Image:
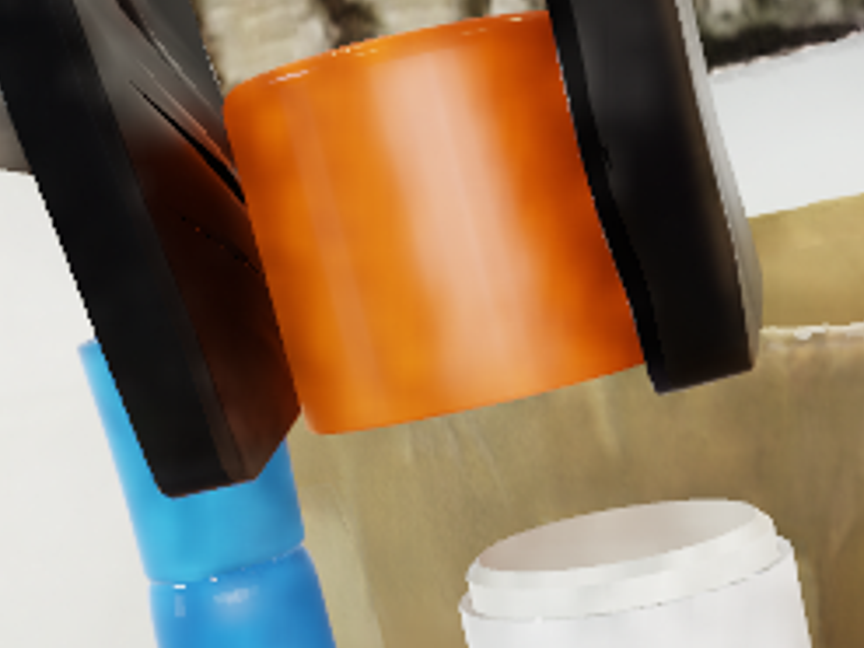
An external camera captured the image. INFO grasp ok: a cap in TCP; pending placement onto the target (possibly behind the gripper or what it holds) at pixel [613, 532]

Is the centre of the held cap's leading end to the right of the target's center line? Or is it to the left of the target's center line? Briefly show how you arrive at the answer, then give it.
Lower end at [490, 390], target at [613, 532]
Gap along the axis ≈ 11.7 mm
Pushed straight on, it lands at [522, 543]
Its miss has a component of 91.8 px to the left
Scale that way ≈ 13.5 px/mm
Offset = 91.8 / 13.5 = 6.8 mm
So: Left
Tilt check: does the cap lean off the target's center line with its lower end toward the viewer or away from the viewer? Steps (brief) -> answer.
If it were straight, the cap would be seen about 84° from end-on
It's seen about 86° from end-on
Its back end leans 86 - 84 = 2° away from the viewer, so its lower end points toward the viewer
So: Toward
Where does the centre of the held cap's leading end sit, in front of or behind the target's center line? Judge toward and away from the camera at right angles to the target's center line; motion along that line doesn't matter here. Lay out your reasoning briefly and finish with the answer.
Lower end at [490, 390], target at [613, 532]
Gap along the axis ≈ 11.7 mm
Pushed straight on, it lands at [522, 543]
Its miss has a component of 7.4 px away from the viewer
Scale that way ≈ 2.49 px/mm
Offset = 7.4 / 2.49 = 3.0 mm
So: Behind
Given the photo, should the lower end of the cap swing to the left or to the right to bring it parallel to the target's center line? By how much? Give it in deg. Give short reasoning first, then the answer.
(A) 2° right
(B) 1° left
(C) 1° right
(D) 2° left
Lower end at [490, 390]
20 mm back along its center line: [427, 122]
If it were straight, that would be at [434, 120]
The difference has a component of 7.4 px to the left
At about 13.82 px/mm, that's 7.4 / 13.82 = 0.5 mm
Its back end leans asin(0.5 / 20) = 1° that way, so its lower end points to the right
So: B
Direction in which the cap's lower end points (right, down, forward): [0.22, 0.97, 0.13]
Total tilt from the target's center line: 2°
